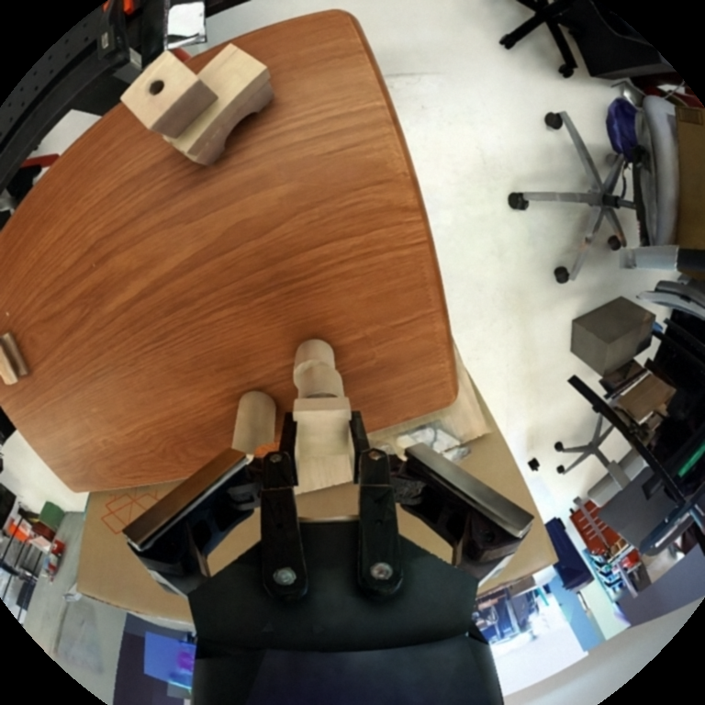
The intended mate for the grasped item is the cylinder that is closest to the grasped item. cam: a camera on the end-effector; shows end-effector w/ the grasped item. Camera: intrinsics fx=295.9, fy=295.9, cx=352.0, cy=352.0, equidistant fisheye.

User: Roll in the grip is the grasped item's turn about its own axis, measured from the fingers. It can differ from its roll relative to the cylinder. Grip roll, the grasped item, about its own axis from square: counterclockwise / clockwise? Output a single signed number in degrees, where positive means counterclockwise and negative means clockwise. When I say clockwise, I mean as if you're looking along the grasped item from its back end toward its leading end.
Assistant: 2
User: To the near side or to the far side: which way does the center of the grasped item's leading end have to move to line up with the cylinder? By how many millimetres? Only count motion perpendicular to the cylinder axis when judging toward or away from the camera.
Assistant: 0 mm
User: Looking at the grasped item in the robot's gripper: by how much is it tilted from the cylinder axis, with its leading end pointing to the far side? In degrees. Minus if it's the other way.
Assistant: 10
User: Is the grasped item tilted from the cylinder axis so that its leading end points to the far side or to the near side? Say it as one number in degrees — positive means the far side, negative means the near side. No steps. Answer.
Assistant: 10
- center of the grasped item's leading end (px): (322, 420)
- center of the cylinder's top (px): (322, 411)
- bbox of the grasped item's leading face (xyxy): [294, 396, 348, 441]
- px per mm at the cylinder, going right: 1.7
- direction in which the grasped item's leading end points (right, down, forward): [-0.11, -0.31, 0.94]
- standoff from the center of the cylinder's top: 8 mm
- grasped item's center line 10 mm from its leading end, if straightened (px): (323, 432)
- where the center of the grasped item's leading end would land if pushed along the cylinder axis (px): (322, 411)
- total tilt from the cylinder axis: 10°
